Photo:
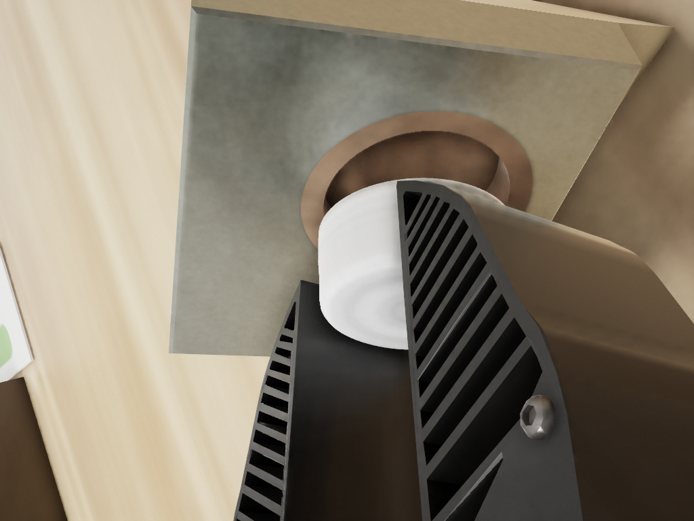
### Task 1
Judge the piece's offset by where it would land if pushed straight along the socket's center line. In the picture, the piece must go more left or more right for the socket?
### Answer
More right

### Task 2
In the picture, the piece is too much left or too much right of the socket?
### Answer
Too much left

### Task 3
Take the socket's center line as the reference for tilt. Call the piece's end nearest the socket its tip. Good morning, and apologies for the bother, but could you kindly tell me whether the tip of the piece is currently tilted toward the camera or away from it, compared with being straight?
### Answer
Toward

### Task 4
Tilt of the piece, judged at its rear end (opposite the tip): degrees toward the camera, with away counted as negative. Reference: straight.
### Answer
-8°

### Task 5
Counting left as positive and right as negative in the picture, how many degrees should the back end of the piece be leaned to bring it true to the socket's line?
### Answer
-8°

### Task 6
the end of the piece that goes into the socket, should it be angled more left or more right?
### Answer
left

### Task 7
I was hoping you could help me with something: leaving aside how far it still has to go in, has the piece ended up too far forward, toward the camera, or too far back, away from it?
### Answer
forward
